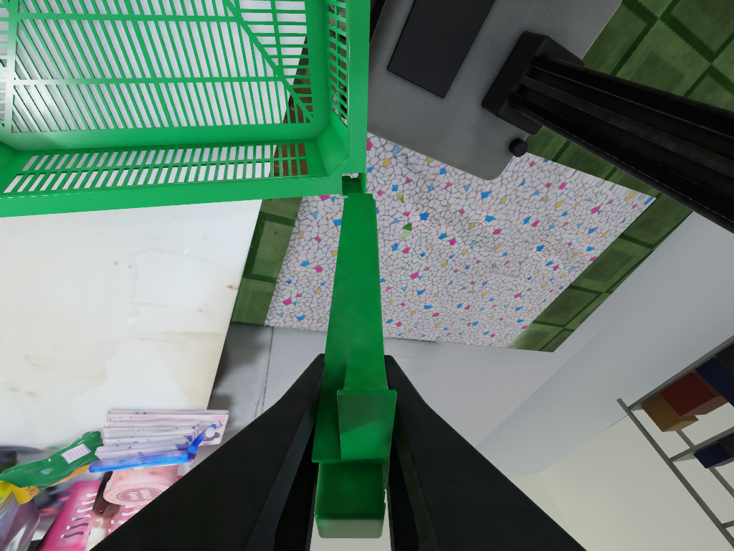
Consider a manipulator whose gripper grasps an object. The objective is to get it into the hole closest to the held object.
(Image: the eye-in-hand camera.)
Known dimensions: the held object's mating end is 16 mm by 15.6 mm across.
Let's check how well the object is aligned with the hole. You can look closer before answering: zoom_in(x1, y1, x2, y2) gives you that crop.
zoom_in(320, 160, 440, 280)
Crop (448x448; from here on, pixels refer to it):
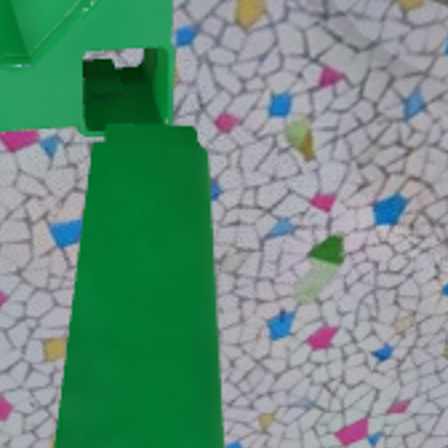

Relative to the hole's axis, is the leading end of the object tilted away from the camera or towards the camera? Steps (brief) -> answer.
If it were straight, the object would be seen about 32° from end-on
It's seen about 25° from end-on
Its back end leans 32 - 25 = 7° towards the camera, so its leading end points away from the camera
So: away

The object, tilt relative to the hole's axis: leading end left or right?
right

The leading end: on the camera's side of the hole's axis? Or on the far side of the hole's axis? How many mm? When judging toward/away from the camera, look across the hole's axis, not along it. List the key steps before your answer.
Leading end at [152, 166], hole at [125, 89]
Gap along the axis ≈ 27.4 mm
Pushed straight in, it lands at [126, 93]
Its miss has a component of 4.1 px away from the camera
Scale that way ≈ 4.84 px/mm
Offset = 4.1 / 4.84 = 0.8 mm
So: far side, 0.8 mm

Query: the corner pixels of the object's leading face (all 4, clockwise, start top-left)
[106, 123], [198, 124], [195, 208], [108, 207]

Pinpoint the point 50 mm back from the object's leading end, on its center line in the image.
[146, 321]

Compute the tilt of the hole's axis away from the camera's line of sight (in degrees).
28 degrees

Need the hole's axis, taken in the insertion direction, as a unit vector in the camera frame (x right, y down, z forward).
[-0.19, -0.66, 0.73]

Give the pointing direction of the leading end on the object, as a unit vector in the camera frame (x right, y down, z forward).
[0.00, -0.61, 0.80]

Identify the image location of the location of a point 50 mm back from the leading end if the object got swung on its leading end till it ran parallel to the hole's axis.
[213, 342]

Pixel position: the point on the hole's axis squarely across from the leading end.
[150, 162]

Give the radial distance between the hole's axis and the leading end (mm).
0.8 mm
